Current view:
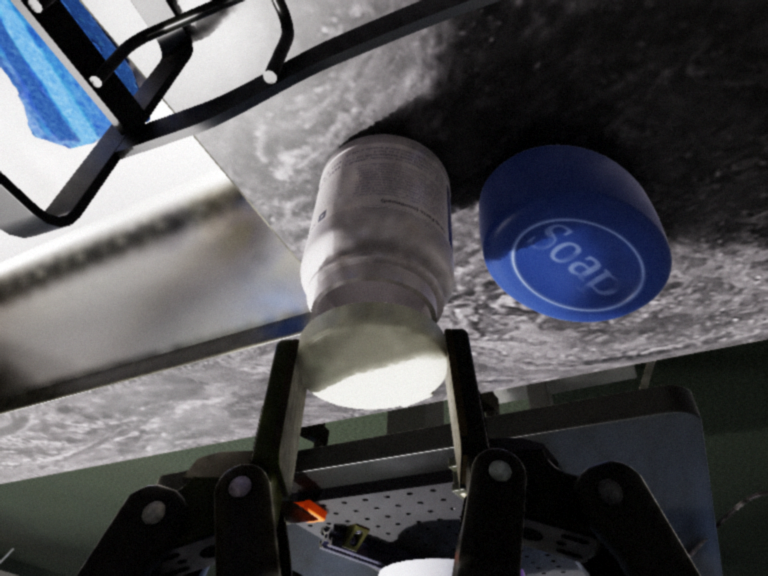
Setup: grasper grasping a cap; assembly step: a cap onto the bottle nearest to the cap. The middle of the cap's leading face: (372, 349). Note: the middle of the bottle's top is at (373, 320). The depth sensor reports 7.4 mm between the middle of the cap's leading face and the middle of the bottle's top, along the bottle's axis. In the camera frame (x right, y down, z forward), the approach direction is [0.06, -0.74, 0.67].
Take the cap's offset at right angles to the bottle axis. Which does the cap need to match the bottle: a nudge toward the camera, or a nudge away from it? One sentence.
It needs a nudge toward the camera.

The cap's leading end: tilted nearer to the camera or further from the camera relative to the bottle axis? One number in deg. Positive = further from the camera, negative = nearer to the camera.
+1

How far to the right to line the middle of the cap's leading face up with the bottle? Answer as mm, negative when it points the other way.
-0.4

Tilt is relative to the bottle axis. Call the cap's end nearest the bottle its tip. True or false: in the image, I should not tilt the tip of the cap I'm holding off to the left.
True
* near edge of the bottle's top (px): (377, 277)
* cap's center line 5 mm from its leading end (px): (372, 364)
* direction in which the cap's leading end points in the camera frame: [-0.02, -0.74, 0.68]
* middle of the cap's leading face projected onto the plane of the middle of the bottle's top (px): (374, 329)
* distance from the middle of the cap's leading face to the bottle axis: 4.5 mm
